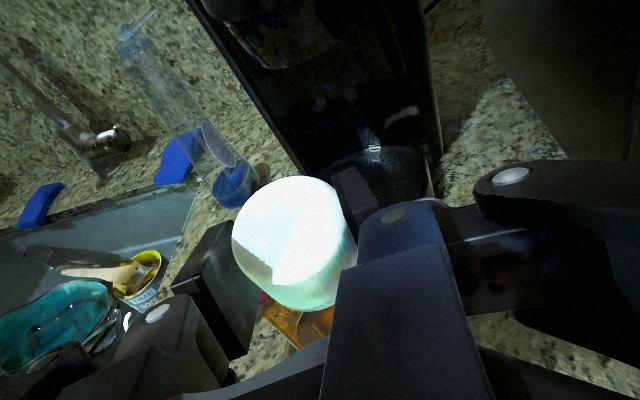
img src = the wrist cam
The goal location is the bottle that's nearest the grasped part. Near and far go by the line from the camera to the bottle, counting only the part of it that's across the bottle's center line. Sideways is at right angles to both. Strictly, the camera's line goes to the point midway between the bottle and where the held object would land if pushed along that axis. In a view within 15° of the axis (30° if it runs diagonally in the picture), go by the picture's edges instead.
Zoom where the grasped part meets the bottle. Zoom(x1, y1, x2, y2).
zoom(220, 170, 420, 370)
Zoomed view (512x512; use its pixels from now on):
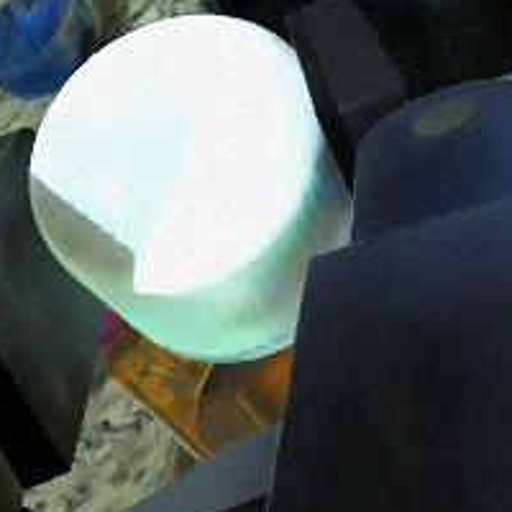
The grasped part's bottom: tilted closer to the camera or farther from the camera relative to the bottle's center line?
Farther
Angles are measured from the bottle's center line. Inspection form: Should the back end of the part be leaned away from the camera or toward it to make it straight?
The back end should be leaned 18° away from the camera.
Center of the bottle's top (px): [201, 312]
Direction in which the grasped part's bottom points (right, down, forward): [0.22, 0.48, 0.85]
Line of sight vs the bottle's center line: 41 degrees
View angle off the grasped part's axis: 25 degrees
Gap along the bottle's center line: 9 mm
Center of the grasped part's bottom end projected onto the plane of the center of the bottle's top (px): [265, 271]
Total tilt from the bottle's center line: 18 degrees
